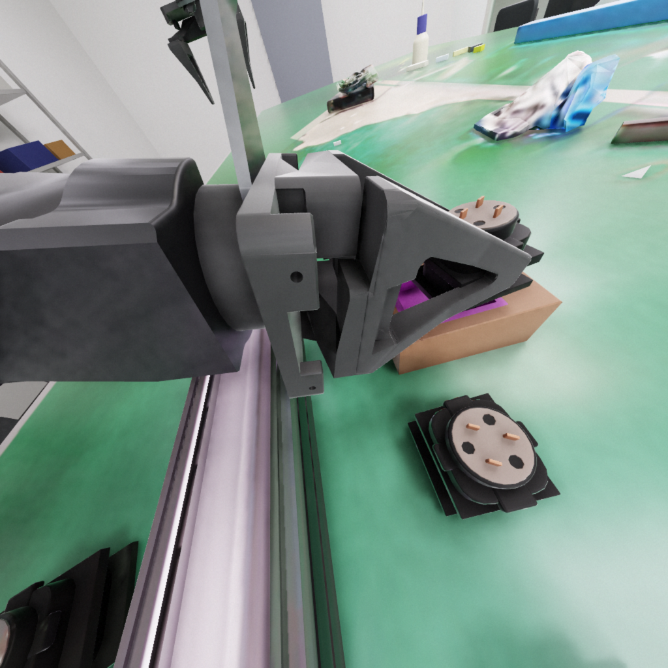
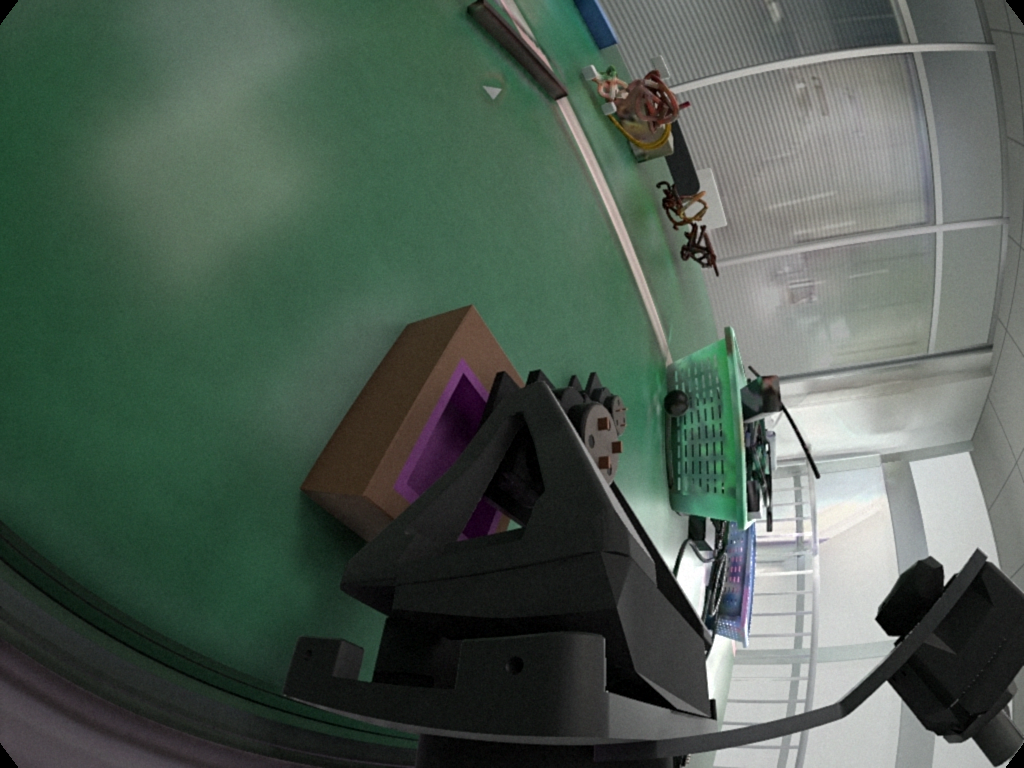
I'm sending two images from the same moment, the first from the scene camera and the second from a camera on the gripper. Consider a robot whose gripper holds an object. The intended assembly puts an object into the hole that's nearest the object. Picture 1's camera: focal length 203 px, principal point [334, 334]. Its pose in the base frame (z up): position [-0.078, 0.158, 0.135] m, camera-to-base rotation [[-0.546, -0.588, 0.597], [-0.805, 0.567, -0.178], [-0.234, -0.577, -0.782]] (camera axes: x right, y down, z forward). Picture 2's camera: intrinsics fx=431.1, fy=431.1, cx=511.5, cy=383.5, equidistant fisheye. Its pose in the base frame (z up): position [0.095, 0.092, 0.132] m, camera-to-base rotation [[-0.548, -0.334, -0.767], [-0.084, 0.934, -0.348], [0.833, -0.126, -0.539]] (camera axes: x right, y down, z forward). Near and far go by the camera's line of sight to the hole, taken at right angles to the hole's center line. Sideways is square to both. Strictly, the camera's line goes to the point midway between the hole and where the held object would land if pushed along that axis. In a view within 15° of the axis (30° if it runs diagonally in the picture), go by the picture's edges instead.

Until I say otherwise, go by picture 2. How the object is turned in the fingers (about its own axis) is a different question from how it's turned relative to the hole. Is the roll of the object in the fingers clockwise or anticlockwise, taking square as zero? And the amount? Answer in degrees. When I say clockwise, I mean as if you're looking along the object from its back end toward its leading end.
6° anticlockwise
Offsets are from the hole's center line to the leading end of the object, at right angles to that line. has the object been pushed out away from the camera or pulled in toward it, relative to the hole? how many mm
pushed out away from the camera, 11.4 mm
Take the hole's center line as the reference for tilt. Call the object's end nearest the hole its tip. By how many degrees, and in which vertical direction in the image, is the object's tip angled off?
2° down
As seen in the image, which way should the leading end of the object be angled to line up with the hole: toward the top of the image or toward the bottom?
top
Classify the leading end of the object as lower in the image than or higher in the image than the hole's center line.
higher
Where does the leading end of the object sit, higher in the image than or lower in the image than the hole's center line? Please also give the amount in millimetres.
2.7 mm higher
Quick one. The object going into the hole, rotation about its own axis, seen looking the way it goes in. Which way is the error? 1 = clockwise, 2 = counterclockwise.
2
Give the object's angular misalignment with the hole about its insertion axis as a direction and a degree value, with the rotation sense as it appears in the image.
anticlockwise 6 deg
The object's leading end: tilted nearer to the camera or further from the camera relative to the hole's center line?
further
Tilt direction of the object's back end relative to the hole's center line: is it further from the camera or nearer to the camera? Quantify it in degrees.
3° nearer
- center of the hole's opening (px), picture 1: [435, 289]
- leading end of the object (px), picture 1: [460, 280]
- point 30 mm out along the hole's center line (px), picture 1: [445, 245]
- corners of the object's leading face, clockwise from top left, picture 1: [406, 276], [471, 251], [530, 286], [446, 318]
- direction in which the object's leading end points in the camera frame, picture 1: [0.24, 0.62, 0.75]
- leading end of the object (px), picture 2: [512, 453]
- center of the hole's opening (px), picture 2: [472, 462]
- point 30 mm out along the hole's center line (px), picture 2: [547, 460]
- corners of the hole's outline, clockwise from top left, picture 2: [463, 372], [519, 447], [481, 549], [406, 483]
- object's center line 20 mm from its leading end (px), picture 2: [560, 449]
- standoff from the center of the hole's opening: 9.4 mm
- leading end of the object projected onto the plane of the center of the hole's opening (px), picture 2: [491, 454]
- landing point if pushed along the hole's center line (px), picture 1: [456, 292]
